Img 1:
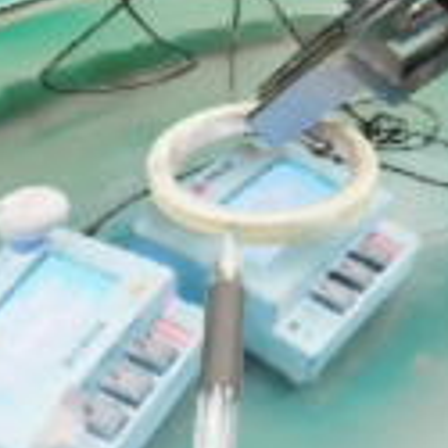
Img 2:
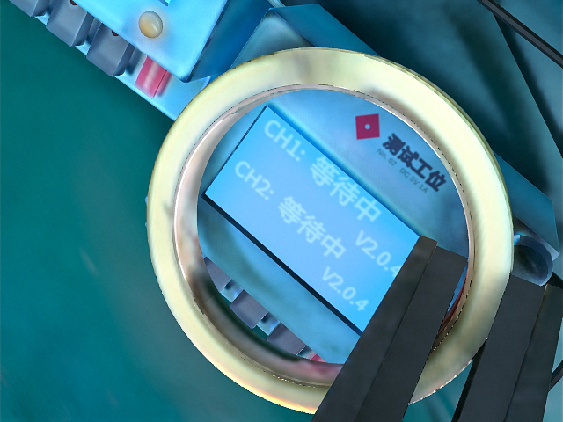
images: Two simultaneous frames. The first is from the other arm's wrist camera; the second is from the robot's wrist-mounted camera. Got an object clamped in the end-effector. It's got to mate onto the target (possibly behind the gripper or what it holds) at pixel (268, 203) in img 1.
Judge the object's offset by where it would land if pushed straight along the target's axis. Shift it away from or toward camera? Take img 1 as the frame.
Toward
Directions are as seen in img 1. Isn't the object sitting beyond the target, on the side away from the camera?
Yes
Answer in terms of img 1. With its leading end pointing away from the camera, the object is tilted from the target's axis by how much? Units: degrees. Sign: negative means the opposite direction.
1
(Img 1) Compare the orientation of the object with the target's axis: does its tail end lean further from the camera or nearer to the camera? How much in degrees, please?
nearer, 1°
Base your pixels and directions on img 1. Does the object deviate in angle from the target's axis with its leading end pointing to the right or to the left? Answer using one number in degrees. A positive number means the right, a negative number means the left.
7
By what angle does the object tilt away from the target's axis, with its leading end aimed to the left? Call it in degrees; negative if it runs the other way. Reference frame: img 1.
-7
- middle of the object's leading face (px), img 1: (262, 176)
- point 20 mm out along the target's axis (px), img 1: (273, 170)
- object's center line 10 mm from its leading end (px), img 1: (261, 158)
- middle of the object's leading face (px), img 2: (323, 232)
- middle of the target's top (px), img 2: (327, 225)
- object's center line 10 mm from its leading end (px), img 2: (312, 242)
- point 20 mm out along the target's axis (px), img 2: (305, 252)
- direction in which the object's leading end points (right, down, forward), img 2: [0.34, -0.22, 0.91]
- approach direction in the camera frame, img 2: [0.35, -0.33, 0.88]
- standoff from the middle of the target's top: 14.3 mm
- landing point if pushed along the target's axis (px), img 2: (337, 214)
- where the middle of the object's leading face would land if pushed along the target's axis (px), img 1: (259, 199)
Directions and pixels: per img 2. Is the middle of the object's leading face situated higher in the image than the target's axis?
yes
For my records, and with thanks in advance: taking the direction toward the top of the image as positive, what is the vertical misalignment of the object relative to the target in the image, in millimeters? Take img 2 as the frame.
+3.9 mm
